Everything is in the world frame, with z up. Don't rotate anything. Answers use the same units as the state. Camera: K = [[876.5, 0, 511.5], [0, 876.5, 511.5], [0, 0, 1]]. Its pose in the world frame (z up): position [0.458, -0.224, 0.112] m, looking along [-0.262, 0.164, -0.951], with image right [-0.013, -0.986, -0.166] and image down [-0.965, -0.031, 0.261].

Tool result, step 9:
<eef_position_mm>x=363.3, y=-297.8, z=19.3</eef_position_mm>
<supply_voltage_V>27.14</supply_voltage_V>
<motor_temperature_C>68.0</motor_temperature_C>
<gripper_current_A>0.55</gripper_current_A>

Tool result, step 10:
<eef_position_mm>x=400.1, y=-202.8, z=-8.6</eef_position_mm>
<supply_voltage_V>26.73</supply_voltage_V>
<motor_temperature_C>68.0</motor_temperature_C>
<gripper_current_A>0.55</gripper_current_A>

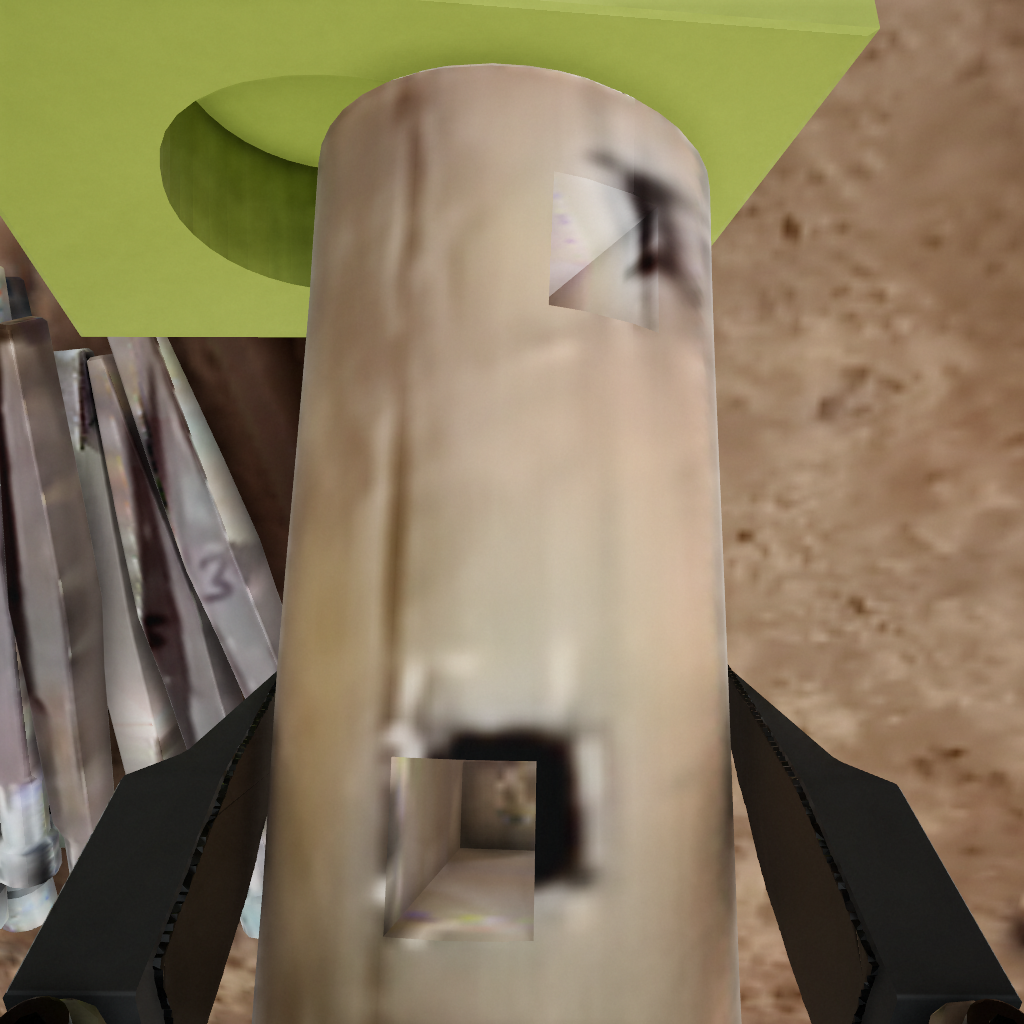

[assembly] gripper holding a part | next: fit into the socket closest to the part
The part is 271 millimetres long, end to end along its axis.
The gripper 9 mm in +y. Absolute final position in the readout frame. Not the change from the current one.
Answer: x=400.1, y=-193.8, z=-8.6

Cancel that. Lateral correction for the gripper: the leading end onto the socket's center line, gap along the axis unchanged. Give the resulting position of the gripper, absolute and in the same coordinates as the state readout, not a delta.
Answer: x=392.6, y=-173.0, z=-13.5
